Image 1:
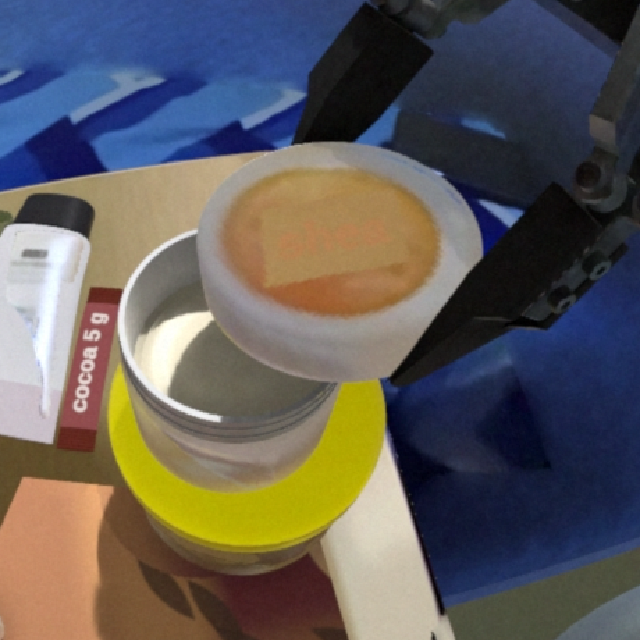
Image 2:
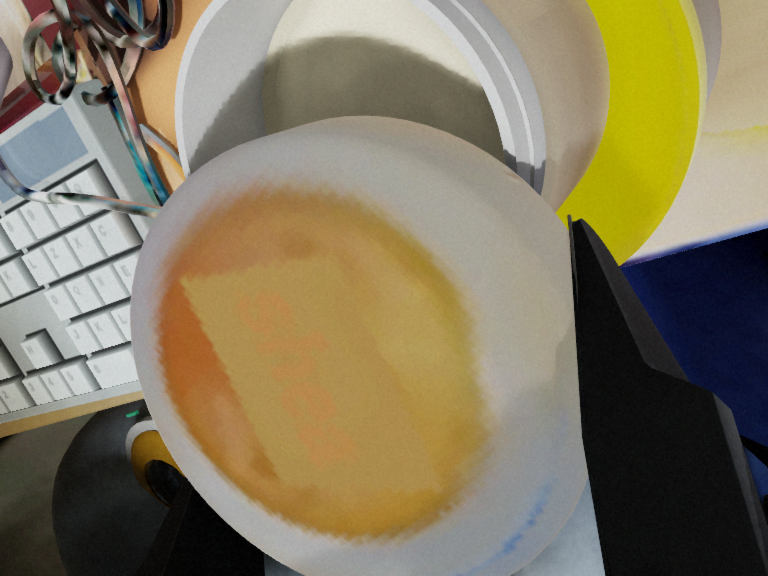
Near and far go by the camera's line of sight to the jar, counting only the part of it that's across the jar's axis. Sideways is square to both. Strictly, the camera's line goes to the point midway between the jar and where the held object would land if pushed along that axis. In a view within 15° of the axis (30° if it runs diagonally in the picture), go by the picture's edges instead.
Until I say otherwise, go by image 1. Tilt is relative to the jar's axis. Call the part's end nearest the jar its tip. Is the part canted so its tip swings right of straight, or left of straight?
Right

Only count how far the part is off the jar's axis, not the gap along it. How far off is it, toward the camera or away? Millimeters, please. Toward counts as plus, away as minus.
-11 mm

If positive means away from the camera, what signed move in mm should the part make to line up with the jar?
-11 mm

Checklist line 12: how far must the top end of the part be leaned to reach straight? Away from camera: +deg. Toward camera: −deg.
-5°

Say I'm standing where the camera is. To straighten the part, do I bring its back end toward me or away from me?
Toward

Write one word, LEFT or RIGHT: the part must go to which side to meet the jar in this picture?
LEFT

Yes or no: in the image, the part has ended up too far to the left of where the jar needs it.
No

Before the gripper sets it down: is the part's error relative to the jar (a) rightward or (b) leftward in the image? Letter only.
a
